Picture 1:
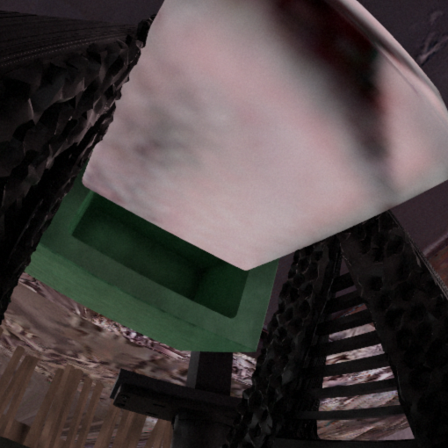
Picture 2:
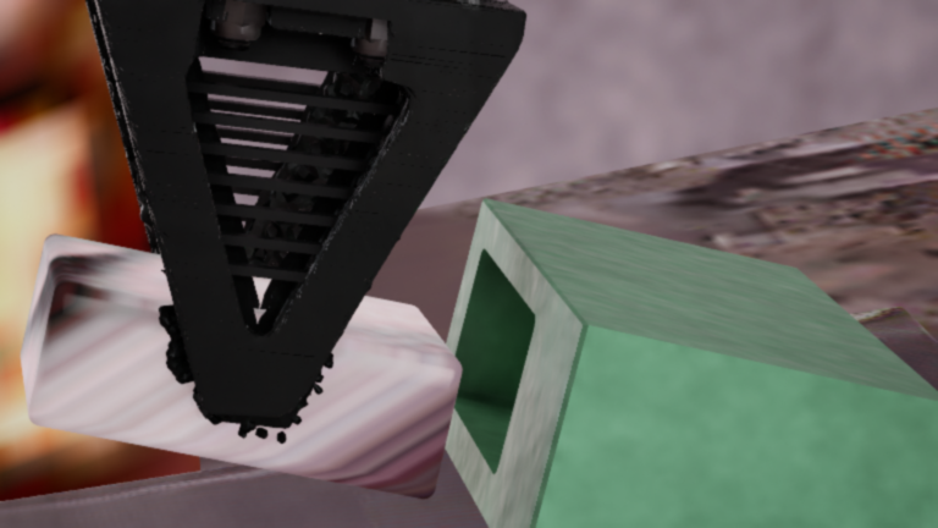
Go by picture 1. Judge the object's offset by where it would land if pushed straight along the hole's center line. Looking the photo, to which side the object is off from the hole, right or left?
Left

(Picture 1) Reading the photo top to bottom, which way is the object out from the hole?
Toward the top

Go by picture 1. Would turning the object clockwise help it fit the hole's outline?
Yes.

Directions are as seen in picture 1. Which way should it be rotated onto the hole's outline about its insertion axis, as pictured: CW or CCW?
CW

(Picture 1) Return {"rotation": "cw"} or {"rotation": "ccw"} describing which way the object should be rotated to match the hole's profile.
{"rotation": "cw"}
